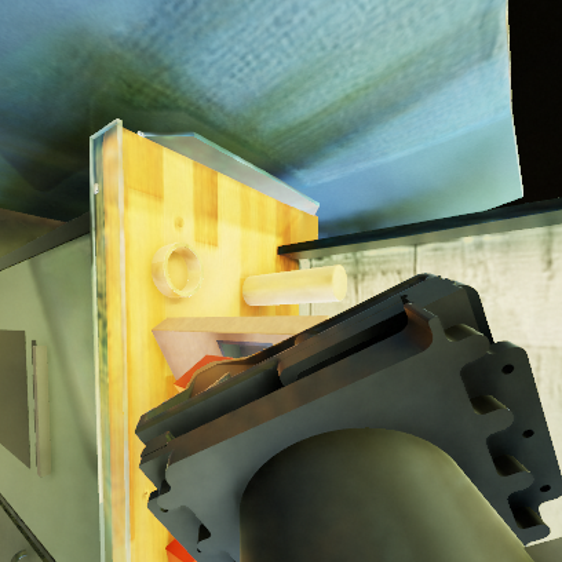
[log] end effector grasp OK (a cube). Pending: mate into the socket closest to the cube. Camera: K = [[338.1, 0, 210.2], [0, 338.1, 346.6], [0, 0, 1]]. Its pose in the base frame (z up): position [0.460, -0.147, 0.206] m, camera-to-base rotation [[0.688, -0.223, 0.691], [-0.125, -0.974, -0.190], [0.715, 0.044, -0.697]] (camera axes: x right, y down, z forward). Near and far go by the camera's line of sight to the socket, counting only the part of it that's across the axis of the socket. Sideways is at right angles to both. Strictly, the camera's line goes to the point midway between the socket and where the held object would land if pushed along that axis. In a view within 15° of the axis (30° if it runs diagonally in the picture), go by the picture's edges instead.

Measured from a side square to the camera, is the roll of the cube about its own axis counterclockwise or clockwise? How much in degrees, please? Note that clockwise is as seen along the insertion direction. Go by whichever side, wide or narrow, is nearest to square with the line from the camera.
clockwise, 26°

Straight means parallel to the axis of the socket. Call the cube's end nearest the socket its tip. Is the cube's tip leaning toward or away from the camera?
It's leaning toward the camera.

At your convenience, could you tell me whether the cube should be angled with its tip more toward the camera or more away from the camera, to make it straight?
Away

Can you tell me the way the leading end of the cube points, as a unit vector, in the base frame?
[0.86, 0.44, 0.24]

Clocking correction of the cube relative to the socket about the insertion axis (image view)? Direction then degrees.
CW 11 deg

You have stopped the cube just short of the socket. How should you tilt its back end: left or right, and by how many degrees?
Right, 4°

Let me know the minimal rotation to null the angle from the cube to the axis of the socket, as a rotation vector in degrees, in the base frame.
[-5, 13, -7]

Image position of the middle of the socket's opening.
(252, 368)

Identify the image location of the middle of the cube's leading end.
(231, 374)

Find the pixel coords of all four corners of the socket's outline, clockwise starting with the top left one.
(220, 343), (269, 346), (285, 394), (237, 386)

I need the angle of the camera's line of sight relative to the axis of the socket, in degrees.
52°

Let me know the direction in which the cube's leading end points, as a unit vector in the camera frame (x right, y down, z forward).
[0.71, -0.61, 0.34]

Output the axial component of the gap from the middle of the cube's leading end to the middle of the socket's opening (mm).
11.5 mm

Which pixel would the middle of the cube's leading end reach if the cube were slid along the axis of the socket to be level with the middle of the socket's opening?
(242, 363)
